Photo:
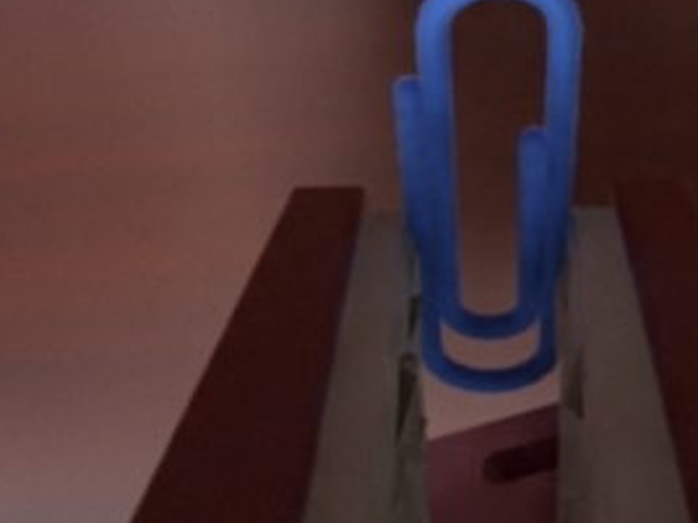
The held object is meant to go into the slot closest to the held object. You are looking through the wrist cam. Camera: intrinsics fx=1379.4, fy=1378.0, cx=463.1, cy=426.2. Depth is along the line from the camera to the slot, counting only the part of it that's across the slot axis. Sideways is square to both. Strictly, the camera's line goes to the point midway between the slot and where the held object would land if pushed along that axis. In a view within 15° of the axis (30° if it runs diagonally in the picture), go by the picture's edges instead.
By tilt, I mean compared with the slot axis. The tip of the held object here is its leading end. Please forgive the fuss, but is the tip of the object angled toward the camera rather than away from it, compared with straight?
No

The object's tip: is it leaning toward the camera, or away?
away

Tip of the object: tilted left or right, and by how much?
Left by 21°

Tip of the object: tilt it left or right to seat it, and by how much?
Right by 21°

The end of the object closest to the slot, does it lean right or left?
It leans left.
